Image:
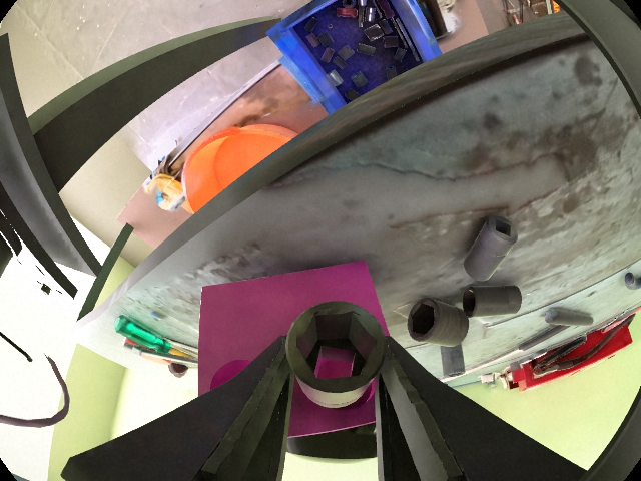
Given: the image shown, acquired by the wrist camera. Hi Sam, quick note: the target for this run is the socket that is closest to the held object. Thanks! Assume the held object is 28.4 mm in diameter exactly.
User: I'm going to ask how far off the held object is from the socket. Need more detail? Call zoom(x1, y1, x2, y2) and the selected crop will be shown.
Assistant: zoom(230, 290, 390, 450)
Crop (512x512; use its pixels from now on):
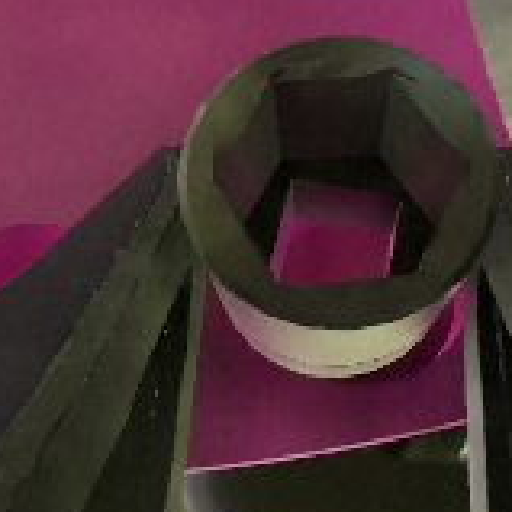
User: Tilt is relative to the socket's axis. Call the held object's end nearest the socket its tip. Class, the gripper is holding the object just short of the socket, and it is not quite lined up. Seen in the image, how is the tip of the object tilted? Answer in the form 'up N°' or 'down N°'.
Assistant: down 2°
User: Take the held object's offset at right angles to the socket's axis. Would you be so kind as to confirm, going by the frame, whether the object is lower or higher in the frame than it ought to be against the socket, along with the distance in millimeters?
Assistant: Lower, 1.4 mm
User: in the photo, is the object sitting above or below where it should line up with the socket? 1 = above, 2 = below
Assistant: 2
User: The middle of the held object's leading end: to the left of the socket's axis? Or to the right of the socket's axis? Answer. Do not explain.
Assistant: left
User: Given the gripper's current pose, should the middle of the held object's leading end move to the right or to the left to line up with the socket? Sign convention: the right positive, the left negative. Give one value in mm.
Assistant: 4.3
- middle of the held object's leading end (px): [333, 270]
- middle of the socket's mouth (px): [363, 277]
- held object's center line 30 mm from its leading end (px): [338, 198]
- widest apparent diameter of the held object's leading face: 226 px
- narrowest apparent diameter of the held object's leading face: 209 px
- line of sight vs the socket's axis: 11°
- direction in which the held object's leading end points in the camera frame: [0.03, 0.67, 0.74]
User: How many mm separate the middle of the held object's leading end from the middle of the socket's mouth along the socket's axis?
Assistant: Hard to tell when looking along the axis: roughly 2 to 15 mm. A look from the side would settle it.
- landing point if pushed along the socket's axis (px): [333, 287]
